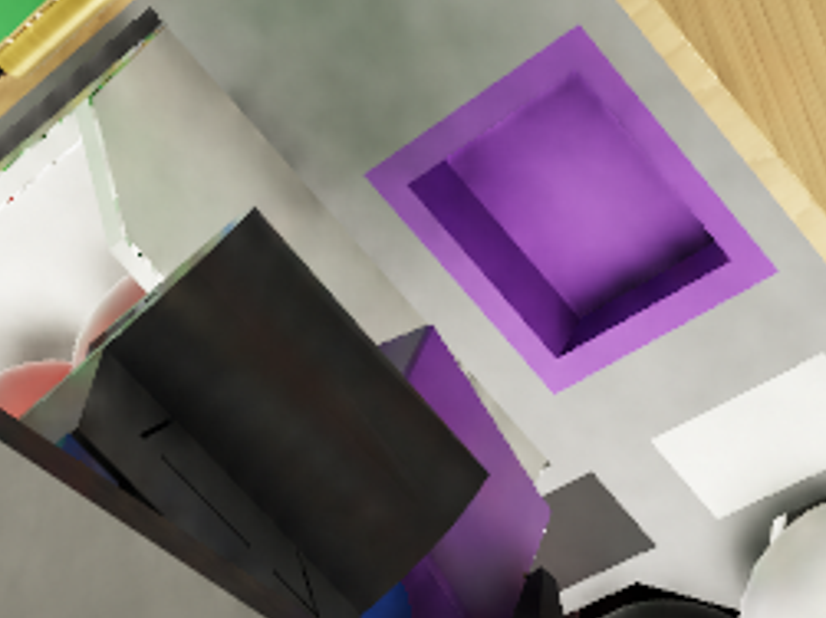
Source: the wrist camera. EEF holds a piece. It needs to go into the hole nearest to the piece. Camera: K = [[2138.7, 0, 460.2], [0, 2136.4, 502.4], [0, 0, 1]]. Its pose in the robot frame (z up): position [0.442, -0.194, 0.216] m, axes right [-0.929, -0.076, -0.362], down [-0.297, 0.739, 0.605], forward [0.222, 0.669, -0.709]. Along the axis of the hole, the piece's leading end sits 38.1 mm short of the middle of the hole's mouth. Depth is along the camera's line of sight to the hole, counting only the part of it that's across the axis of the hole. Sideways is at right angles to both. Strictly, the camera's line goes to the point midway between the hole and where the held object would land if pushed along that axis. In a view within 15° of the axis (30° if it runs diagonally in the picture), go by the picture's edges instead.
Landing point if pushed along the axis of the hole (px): (536, 240)
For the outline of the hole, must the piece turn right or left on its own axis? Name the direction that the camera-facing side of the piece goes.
Left
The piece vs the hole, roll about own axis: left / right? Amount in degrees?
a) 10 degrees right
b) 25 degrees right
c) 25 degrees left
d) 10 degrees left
a
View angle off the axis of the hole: 37 degrees
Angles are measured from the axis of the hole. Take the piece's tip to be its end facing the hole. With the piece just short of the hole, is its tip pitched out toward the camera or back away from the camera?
Back away from the camera
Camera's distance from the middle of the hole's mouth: 22.2 cm
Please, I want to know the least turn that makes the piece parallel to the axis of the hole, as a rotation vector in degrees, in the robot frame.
[-5, 7, 0]
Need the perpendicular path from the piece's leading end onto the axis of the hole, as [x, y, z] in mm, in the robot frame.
[-3.0, -3.2, 0.0]
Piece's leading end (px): (395, 455)
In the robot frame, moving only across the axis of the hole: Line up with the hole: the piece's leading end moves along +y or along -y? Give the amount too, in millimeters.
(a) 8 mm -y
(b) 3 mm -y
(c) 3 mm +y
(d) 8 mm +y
b
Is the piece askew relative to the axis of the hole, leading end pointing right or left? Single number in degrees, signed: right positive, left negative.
-4
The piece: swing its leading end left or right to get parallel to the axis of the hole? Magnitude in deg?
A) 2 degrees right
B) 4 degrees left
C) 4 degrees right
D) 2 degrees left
C
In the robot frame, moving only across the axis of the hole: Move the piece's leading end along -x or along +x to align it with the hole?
-x
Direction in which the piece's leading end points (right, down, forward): [0.25, -0.57, 0.79]
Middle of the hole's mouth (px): (566, 222)
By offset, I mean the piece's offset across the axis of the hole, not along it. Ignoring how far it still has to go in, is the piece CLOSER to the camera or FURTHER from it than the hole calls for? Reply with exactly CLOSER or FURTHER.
FURTHER
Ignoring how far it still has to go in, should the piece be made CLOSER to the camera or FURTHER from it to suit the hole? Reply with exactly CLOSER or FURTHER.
CLOSER
